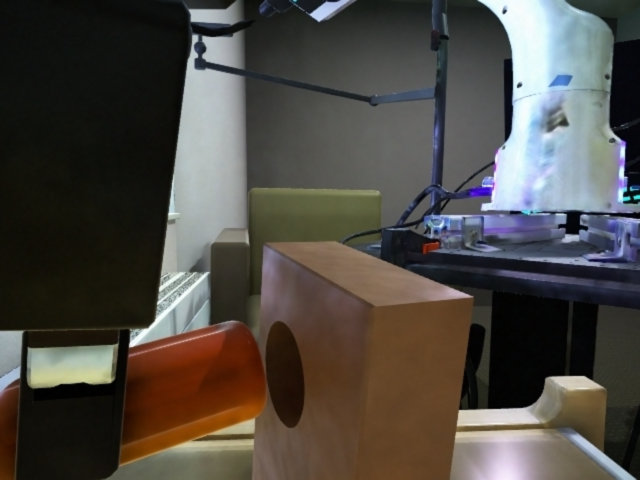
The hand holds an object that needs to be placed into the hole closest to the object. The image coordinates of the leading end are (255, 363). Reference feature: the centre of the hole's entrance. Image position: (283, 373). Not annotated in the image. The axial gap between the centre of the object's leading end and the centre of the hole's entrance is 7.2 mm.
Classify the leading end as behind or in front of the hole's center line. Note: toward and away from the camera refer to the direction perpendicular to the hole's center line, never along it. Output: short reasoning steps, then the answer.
Leading end at (255, 363), hole at (283, 373)
Gap along the axis ≈ 7.2 mm
Pushed straight in, it lands at (277, 360)
Its miss has a component of 4.4 px away from the viewer
Scale that way ≈ 1.11 px/mm
Offset = 4.4 / 1.11 = 4.0 mm
Answer: behind
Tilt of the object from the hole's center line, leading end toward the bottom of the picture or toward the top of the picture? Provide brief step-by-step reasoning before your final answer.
Leading end at (255, 363)
30 mm back along its center line: (156, 393)
If it were straight, that would be at (154, 378)
The difference has a component of 15.3 px toward the bottom of the picture
At about 3.62 px/mm, that's 15.3 / 3.62 = 4.2 mm
Its back end leans asin(4.2 / 30) = 8° that way, so its leading end points toward the top of the picture
Answer: up
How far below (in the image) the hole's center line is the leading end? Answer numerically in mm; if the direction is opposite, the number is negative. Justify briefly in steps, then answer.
Leading end at (255, 363), hole at (283, 373)
Gap along the axis ≈ 7.2 mm
Pushed straight in, it lands at (277, 360)
Its miss has a component of 13.0 px toward the top of the picture
Scale that way ≈ 3.26 px/mm
Offset = 13.0 / 3.26 = 4.0 mm
Answer: -4.0
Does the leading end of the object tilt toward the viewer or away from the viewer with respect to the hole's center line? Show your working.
If it were straight, the object would be seen about 72° from end-on
It's seen about 78° from end-on
Its back end leans 78 - 72 = 6° away from the viewer, so its leading end points toward the viewer
Answer: toward
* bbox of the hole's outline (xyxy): [265, 320, 304, 427]
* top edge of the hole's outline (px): (276, 321)
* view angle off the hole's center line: 69 degrees
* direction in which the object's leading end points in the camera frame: [0.90, -0.18, 0.39]
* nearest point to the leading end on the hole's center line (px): (260, 376)
